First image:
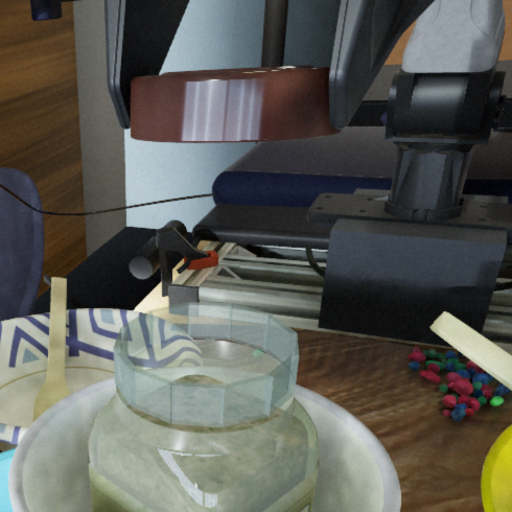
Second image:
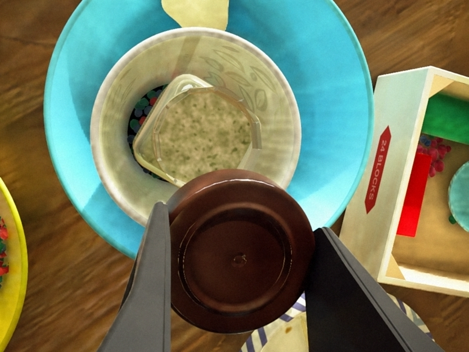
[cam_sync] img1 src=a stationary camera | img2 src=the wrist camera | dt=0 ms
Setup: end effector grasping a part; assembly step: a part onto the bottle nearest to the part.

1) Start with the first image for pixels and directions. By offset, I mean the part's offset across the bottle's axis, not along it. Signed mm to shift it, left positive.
4.0 mm

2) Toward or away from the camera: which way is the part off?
Away from the camera

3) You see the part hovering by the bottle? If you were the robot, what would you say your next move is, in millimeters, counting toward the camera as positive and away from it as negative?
+28.4 mm

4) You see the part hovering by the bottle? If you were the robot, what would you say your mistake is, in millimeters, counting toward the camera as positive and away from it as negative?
-28.4 mm

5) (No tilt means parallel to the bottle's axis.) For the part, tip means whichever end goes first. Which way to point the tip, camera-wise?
Away from the camera.

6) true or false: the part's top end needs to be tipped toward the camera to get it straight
true

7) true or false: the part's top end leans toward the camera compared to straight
false
